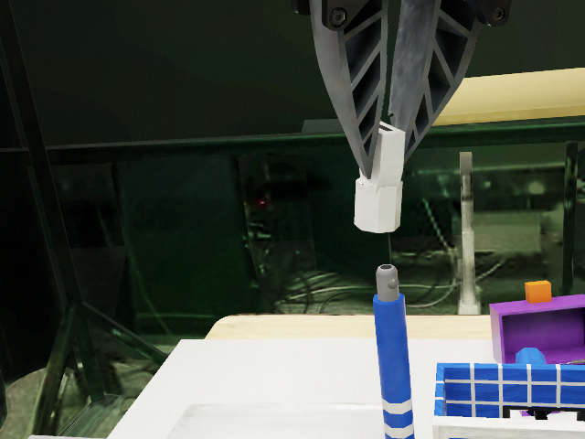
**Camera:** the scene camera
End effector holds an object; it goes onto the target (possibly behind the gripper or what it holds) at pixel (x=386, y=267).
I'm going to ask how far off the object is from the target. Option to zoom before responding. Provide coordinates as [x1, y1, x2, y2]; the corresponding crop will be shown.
[300, 150, 440, 290]
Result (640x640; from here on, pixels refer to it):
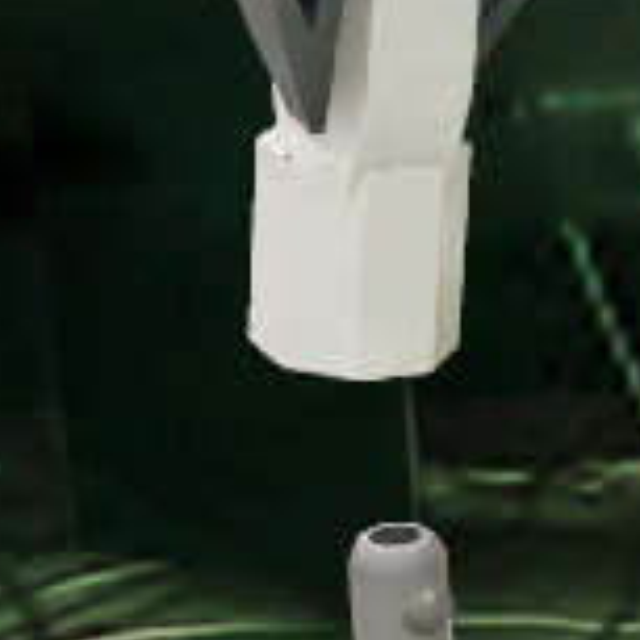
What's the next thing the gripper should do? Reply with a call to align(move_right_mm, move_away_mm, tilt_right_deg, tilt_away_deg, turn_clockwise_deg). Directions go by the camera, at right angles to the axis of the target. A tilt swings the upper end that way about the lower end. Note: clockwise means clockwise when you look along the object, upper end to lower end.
align(2.2, -0.3, -7, 1, 0)
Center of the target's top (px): (394, 535)
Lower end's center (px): (353, 345)
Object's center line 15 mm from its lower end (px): (362, 173)
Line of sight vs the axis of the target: 67°
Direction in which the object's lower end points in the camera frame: [-0.01, 0.94, 0.34]
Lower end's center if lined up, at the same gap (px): (379, 344)
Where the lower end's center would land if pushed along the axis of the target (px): (369, 536)
